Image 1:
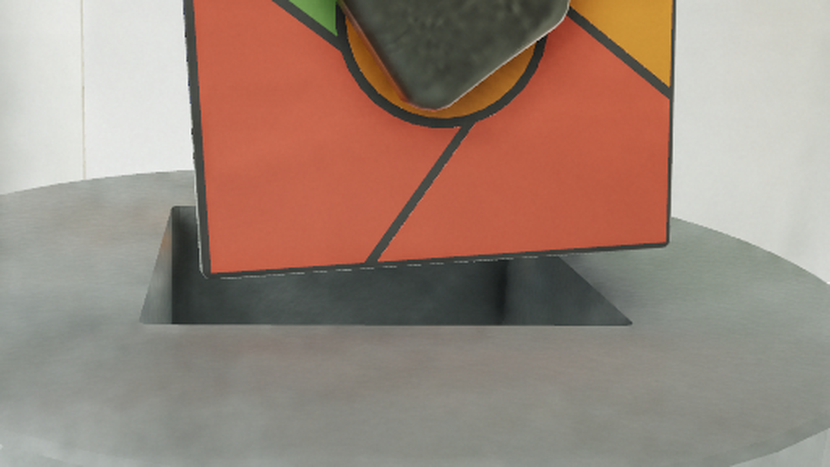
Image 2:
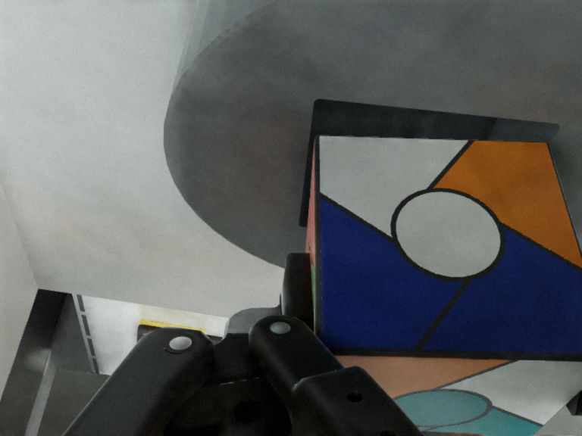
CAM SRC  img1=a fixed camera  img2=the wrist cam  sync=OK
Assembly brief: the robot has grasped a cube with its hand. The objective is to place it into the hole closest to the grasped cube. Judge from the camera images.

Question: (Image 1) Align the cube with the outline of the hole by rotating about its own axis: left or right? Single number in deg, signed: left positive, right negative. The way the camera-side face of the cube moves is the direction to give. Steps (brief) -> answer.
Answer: Across its leading end, its midline runs from (202, 234) to (588, 211)
Matched to the hole, that would run from (202, 233) to (591, 212)
So it's rolled about 2° right
Answer: 2

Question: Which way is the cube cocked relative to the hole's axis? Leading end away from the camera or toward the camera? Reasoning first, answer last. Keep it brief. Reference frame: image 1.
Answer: If it were straight, the cube would be seen about 76° from end-on
It's seen about 80° from end-on
Its tail end leans 80 - 76 = 4° away from the camera, so its leading end points toward the camera
Answer: toward

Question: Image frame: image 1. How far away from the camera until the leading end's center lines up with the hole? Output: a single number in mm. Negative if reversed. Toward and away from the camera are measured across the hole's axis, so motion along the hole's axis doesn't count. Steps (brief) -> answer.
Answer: Image 1: leading end at (403, 222), hole at (367, 256)
Image 2: leading end at (411, 207), hole at (411, 182)
Let g be the gap along the axis, d the offset away from image 1's camera, and s the offset to the right in image 1
s ≈ 4.9 mm
In image 1 it looks 5.2 mm out along the axis: 0.96 g + 0.27 d = 5.2
In image 2 it looks 0.0 mm across the axis (right is positive): 0.93 d - 0.37 s = 0.0
Solving: g = 4.9 mm, d = 1.9 mm
Answer: -1.9

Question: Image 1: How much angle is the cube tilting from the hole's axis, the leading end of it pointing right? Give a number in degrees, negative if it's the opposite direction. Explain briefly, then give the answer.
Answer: Leading end at (403, 222)
10 mm back along its center line: (401, 154)
If it were straight, that would be at (407, 154)
The difference has a component of 6.0 px left
At about 6.95 px/mm, that's 6.0 / 6.95 = 0.9 mm
Its tail end leans asin(0.9 / 10) = 5° that way, so its leading end points right
Answer: 5
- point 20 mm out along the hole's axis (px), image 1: (374, 119)
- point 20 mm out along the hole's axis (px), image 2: (412, 245)
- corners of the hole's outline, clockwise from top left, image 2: (314, 98), (561, 124), (483, 246), (298, 226)
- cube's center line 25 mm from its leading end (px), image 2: (420, 285)
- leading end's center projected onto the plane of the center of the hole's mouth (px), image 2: (411, 193)
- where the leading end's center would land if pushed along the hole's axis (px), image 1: (401, 254)

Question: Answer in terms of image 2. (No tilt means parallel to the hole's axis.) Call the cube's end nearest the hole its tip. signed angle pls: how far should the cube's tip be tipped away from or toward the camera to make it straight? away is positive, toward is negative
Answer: -3°

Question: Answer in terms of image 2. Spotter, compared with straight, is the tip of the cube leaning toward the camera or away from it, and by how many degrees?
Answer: Away from the camera, 3°
